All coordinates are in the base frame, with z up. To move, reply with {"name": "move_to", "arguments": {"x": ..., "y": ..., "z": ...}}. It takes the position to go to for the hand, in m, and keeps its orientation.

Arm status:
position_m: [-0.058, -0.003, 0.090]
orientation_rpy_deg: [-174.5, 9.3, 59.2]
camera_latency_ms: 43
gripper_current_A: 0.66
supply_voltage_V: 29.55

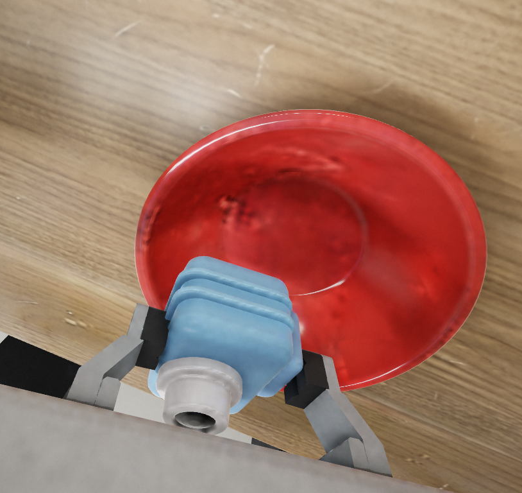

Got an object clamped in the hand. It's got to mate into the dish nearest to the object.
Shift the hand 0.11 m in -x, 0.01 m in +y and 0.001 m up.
{"name": "move_to", "arguments": {"x": -0.168, "y": 0.007, "z": 0.091}}

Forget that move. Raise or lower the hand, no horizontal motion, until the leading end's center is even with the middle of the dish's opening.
{"name": "move_to", "arguments": {"x": -0.058, "y": -0.003, "z": 0.066}}
